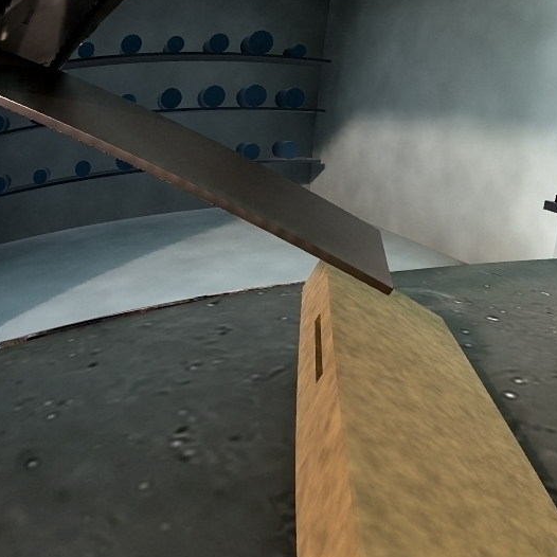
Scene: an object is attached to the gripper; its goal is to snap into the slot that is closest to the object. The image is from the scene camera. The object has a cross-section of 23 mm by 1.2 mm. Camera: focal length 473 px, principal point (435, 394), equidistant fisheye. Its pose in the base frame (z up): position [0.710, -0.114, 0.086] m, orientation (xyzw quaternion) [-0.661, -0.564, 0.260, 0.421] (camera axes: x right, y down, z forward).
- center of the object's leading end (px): (383, 258)
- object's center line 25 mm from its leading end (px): (226, 173)
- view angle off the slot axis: 77°
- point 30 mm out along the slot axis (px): (160, 262)
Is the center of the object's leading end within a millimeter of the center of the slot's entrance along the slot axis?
yes
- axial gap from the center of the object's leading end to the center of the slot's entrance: 0.8 mm
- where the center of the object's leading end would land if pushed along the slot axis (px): (388, 261)
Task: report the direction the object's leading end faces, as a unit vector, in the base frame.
[-0.01, 0.89, -0.46]
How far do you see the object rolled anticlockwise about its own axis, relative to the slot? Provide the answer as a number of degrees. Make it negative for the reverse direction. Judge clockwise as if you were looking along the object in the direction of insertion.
-6
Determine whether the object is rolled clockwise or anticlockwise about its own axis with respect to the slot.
clockwise
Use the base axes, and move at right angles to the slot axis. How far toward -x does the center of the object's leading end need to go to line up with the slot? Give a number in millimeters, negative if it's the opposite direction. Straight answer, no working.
8.3
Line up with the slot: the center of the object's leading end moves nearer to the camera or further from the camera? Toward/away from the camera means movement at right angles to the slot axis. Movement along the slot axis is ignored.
further
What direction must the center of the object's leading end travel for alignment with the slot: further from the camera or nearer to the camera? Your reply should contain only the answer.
further
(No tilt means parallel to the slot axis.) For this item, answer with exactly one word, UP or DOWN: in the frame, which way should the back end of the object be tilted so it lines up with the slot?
UP
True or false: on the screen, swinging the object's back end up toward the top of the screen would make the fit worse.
False
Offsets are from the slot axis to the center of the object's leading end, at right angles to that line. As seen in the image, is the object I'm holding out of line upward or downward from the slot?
upward
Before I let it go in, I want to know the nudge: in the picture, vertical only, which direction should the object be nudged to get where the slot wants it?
Down
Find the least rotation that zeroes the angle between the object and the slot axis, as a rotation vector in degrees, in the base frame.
[-1, 0, 0]
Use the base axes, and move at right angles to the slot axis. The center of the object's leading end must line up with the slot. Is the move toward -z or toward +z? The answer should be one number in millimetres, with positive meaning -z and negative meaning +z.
17.1
